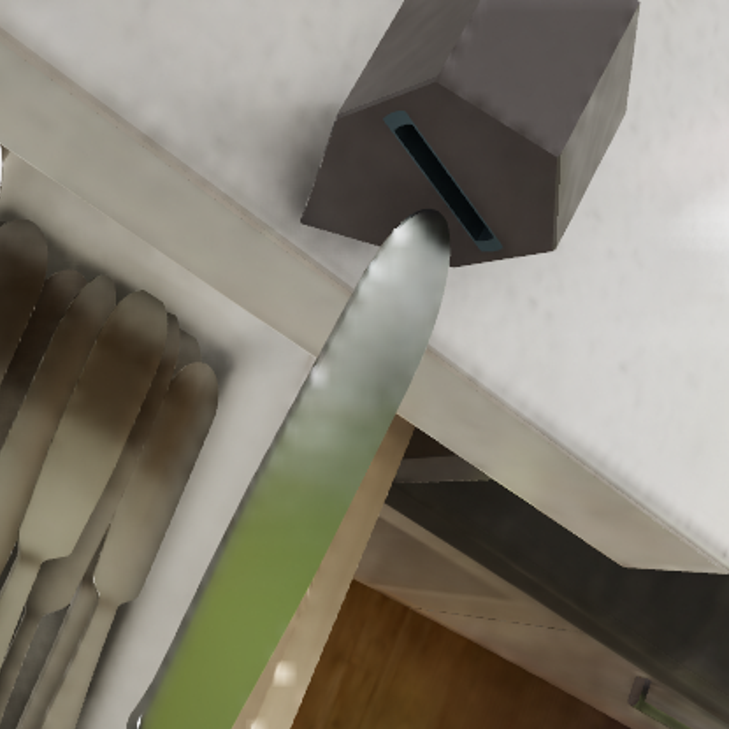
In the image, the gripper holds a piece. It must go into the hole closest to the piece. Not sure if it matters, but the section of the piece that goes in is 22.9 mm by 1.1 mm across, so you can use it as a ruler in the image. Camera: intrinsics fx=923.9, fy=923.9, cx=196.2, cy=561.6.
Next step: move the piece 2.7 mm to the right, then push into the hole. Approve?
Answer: No. That move goes the wrong way. Swing the piece's back end 3° further from the camera, pivoting on its leading end. Roll it 16° anticlockwise, as seen from its back end. Move the piece 2.7 mm to the left. Then slide it straight in.
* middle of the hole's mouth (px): [445, 185]
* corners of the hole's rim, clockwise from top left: [392, 128], [410, 122], [495, 238], [476, 242]
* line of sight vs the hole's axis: 53°
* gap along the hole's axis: 6.1 mm
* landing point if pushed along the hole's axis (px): [460, 192]
